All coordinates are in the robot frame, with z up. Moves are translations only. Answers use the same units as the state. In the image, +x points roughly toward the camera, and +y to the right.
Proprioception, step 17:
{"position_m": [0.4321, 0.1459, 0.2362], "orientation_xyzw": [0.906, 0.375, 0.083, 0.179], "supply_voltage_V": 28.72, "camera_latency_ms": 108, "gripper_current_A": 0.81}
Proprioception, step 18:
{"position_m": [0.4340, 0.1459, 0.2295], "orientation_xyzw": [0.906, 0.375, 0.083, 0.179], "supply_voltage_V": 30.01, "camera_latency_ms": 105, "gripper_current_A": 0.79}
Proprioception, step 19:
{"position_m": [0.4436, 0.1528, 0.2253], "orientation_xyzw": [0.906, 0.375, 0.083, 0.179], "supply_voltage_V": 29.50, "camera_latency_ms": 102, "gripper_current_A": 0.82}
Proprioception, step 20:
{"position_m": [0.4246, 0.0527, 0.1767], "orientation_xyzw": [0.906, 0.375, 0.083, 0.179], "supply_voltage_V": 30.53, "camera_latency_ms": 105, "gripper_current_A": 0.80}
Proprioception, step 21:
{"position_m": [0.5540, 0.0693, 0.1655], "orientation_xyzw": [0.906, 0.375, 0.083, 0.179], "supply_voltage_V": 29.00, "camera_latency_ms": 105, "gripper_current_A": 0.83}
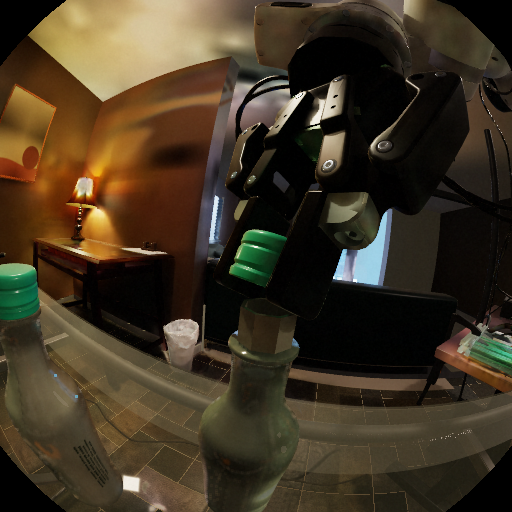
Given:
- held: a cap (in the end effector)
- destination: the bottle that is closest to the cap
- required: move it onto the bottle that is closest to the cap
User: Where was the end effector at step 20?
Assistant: [0.4246, 0.0527, 0.1767]
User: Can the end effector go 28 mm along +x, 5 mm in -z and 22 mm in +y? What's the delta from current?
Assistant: [0.0280, 0.0220, -0.0050]
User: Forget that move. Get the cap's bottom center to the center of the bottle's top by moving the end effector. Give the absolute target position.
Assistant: [0.5556, 0.0728, 0.1590]
